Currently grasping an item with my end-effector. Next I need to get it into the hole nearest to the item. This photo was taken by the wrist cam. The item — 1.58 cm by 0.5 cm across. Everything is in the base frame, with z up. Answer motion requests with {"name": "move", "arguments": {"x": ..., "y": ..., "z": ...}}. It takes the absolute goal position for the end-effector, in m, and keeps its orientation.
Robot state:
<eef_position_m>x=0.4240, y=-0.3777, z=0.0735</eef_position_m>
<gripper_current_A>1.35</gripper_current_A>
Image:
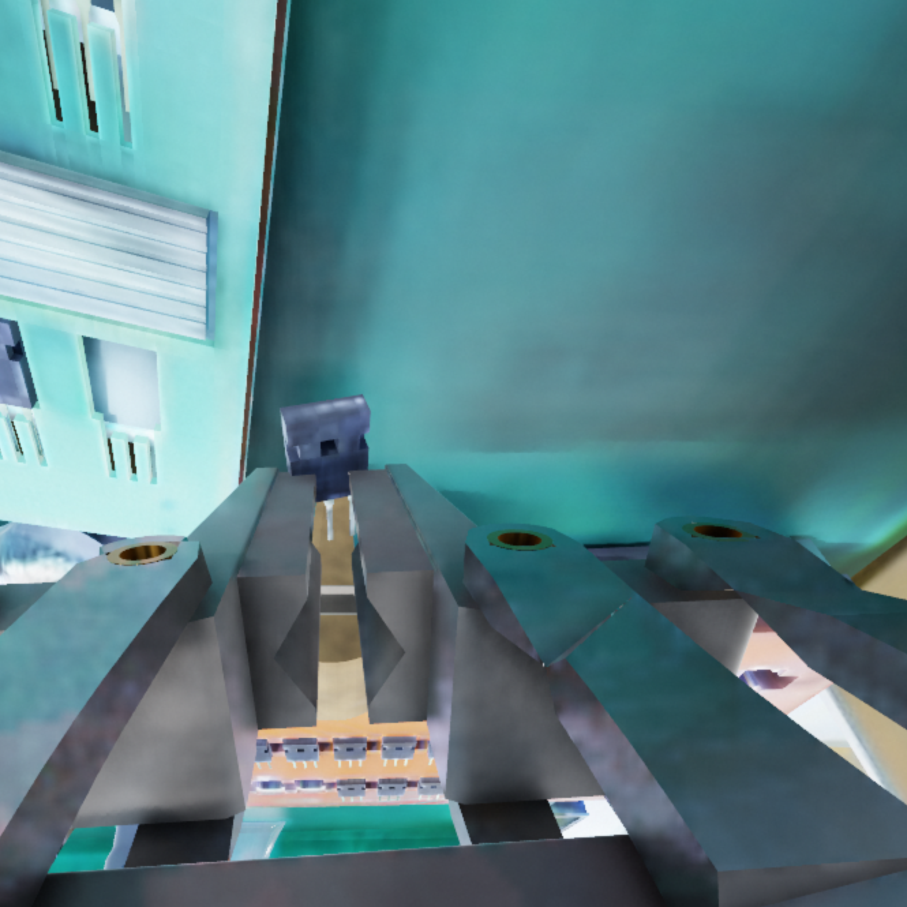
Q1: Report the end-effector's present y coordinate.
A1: -0.3777
